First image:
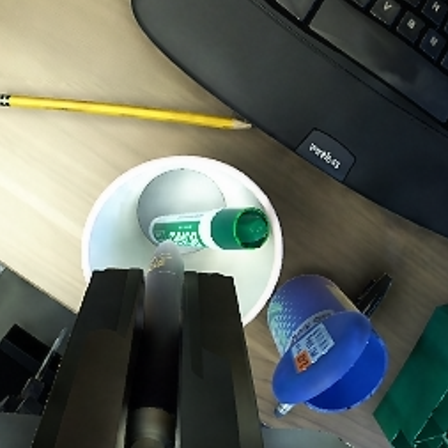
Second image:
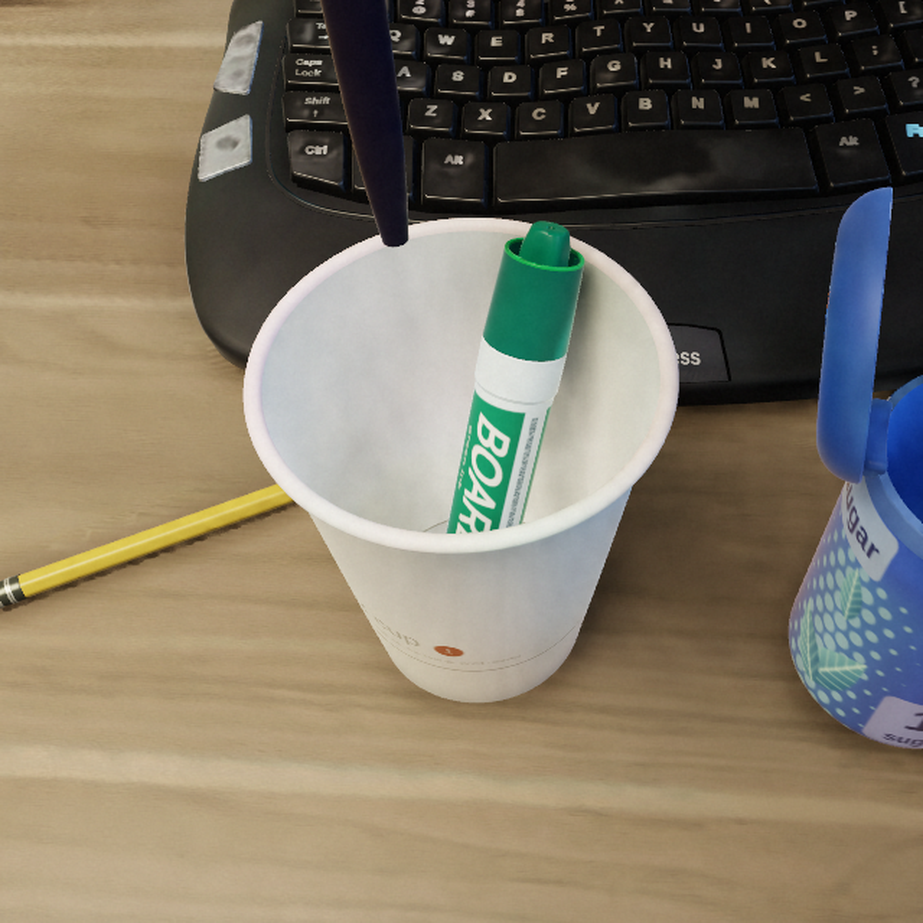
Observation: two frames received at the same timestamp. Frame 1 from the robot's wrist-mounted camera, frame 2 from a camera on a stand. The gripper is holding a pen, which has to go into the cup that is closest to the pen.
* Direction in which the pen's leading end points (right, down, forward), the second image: [0.10, 0.67, 0.74]
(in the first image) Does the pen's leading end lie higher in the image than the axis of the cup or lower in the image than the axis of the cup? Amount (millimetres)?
Higher, 12.1 mm
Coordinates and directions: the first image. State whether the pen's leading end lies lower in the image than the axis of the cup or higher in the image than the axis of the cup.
Higher
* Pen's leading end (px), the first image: (168, 246)
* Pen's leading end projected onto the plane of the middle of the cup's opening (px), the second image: (409, 336)
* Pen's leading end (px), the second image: (395, 239)
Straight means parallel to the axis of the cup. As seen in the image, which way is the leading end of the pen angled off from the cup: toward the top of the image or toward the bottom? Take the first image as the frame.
bottom
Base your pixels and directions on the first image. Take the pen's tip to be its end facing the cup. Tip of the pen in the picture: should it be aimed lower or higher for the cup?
higher
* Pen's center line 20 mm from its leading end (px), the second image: (378, 144)
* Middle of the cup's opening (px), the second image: (459, 362)
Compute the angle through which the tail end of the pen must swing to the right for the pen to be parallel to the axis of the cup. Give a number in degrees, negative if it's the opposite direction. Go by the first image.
0
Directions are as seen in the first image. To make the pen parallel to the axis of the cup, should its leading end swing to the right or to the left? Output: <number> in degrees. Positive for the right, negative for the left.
0
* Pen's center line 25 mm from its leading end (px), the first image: (167, 258)
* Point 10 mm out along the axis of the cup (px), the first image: (182, 264)
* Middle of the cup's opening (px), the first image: (182, 257)
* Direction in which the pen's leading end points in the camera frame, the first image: [0.08, -0.08, 0.99]
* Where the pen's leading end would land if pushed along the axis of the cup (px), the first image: (170, 230)
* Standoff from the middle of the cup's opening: 26.7 mm
